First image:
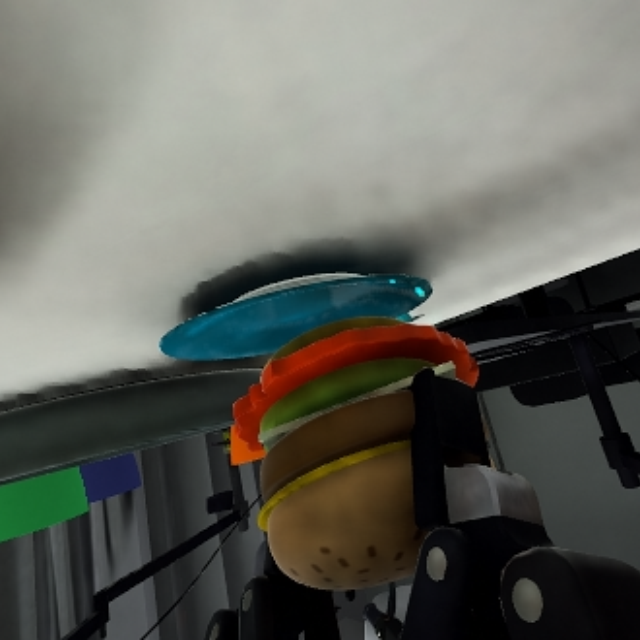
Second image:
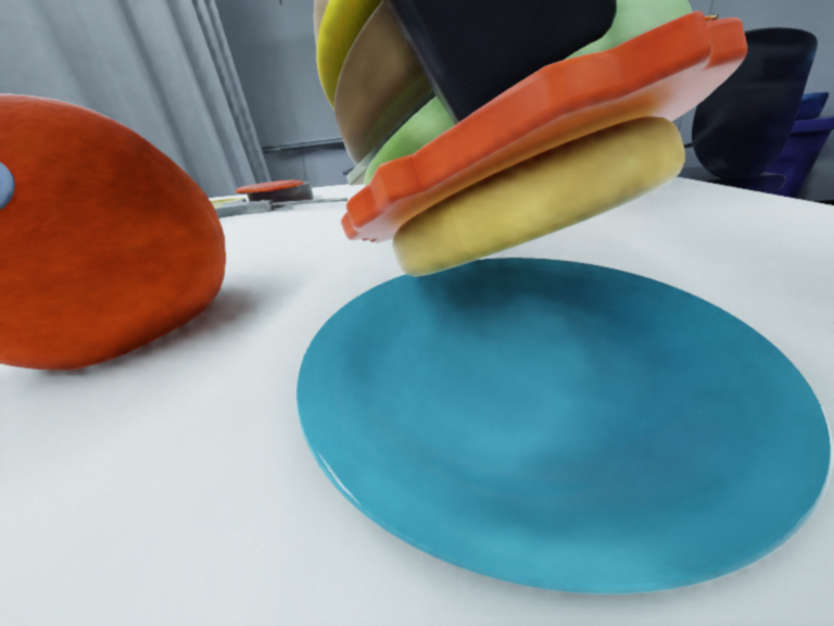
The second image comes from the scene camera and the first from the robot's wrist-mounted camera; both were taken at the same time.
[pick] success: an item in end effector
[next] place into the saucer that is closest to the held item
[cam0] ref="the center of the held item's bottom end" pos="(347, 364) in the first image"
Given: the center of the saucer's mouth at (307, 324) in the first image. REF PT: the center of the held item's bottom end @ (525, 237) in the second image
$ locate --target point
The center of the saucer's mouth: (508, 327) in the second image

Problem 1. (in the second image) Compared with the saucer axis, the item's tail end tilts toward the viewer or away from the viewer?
away

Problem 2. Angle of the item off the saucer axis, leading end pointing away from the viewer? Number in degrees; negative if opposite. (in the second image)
-14

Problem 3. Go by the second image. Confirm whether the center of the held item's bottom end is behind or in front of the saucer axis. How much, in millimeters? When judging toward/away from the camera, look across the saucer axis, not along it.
behind, 12 mm

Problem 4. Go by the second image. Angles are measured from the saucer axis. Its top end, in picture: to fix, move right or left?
right

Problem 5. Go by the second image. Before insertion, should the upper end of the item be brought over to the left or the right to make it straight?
right

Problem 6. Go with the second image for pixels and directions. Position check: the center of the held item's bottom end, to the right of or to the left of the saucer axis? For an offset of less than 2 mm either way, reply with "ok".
right

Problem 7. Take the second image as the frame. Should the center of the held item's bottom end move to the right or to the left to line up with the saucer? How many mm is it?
left, 3 mm
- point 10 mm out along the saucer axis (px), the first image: (313, 350)
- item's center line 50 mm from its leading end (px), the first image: (380, 513)
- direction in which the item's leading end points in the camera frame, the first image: [-0.25, -0.74, 0.62]
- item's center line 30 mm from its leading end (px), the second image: (484, 110)
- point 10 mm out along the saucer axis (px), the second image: (510, 290)
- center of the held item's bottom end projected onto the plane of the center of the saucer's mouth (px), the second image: (521, 305)
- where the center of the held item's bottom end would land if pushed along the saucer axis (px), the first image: (336, 315)

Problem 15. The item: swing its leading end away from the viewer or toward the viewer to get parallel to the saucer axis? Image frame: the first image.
toward
